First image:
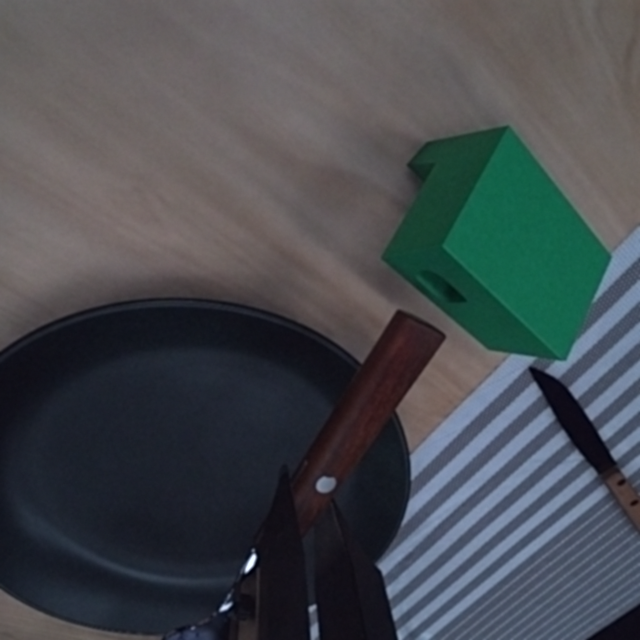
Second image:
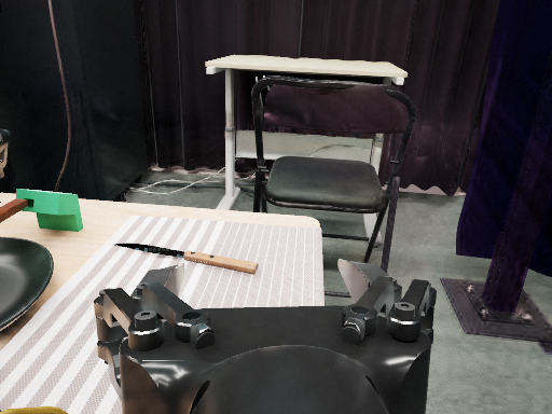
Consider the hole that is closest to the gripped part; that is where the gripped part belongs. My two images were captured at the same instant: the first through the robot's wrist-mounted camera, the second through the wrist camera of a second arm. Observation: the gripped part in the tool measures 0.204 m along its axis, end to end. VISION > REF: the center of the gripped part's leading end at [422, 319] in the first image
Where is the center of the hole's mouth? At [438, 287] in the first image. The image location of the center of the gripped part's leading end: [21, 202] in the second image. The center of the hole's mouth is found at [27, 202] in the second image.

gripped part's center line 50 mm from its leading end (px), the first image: [338, 445]
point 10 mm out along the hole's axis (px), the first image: [424, 313]
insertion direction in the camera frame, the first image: [0.51, -0.84, 0.18]
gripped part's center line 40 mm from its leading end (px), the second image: [2, 213]
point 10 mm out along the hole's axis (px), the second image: [22, 202]
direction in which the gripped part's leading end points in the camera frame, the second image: [-0.03, -0.34, 0.94]
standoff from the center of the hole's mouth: 12.0 mm
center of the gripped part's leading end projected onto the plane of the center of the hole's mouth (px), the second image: [27, 202]
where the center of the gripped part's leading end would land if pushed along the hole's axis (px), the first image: [439, 286]
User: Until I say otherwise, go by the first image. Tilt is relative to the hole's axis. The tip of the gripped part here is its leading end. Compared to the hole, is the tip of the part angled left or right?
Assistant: Right.
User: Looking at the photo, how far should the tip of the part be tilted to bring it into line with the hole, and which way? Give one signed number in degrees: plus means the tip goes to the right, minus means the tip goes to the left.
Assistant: -5°
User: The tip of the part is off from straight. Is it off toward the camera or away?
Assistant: toward
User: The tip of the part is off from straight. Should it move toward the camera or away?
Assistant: away
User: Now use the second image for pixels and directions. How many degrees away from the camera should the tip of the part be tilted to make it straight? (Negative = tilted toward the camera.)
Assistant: -6°
